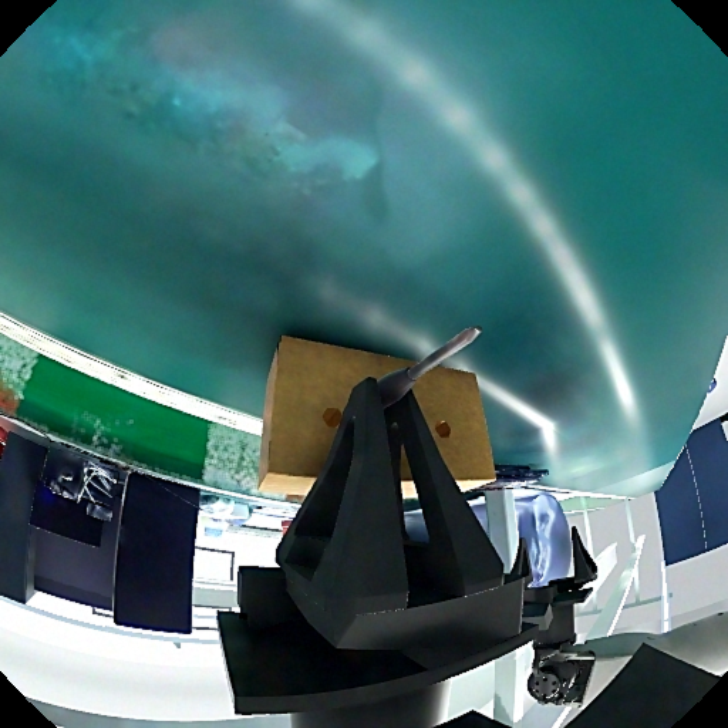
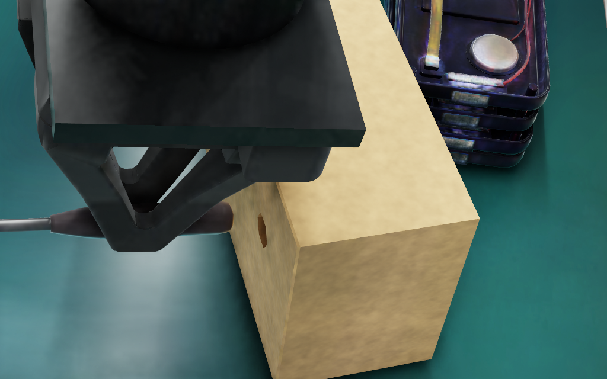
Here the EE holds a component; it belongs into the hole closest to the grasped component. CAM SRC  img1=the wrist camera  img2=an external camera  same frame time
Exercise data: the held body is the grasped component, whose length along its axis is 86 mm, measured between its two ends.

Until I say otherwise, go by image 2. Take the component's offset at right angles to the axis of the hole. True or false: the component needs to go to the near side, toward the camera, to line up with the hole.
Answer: True
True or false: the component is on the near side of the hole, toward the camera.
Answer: False
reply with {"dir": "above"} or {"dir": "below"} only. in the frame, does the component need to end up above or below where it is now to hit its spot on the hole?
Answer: {"dir": "below"}
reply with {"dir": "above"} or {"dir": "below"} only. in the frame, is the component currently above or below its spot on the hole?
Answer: {"dir": "above"}
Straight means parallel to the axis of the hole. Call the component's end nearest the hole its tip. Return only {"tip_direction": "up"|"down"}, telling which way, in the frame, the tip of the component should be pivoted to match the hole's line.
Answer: {"tip_direction": "up"}
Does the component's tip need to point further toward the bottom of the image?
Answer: No
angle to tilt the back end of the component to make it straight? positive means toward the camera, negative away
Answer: -5°
